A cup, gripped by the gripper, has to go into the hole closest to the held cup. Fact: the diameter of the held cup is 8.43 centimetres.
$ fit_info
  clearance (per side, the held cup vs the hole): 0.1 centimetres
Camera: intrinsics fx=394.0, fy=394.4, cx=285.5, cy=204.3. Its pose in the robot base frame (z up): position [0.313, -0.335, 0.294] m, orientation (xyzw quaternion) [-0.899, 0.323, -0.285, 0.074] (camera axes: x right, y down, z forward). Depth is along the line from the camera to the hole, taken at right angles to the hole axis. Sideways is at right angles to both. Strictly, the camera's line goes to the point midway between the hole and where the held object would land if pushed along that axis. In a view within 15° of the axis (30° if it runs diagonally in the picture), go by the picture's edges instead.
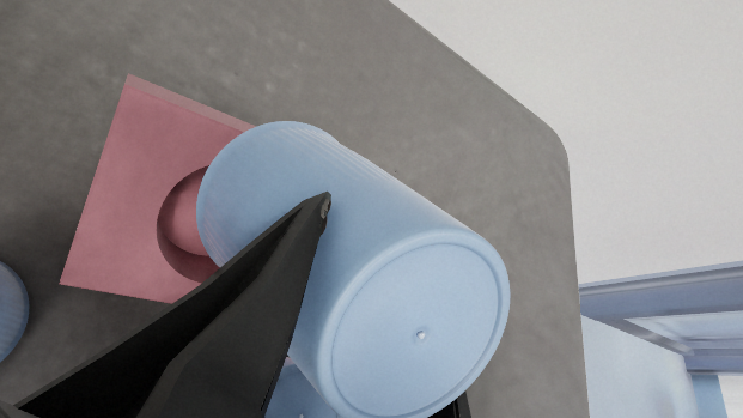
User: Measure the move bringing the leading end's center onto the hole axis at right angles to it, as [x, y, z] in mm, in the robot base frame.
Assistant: [-25.2, -16.1, -26.7]
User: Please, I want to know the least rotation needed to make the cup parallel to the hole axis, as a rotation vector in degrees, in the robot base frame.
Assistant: [5, -3, 1]
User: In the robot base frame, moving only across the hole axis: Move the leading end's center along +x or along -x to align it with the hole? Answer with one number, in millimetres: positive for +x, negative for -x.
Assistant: -25.2
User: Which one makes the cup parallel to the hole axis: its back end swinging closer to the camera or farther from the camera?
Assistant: Farther
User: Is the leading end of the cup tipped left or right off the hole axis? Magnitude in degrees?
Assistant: Left, 3.0°
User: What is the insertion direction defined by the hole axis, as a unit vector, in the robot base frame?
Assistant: [0.50, 0.46, -0.74]
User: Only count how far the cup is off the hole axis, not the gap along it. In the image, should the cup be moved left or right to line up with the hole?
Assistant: Left
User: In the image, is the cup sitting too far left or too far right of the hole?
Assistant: Right
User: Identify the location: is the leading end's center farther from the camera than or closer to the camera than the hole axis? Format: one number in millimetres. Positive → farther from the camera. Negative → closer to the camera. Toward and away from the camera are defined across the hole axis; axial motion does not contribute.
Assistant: -24.0
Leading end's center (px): (282, 207)
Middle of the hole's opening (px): (227, 227)
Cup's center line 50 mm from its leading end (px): (324, 246)
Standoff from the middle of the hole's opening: 55.7 mm
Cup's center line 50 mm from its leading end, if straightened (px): (322, 258)
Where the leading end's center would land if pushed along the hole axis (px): (254, 172)
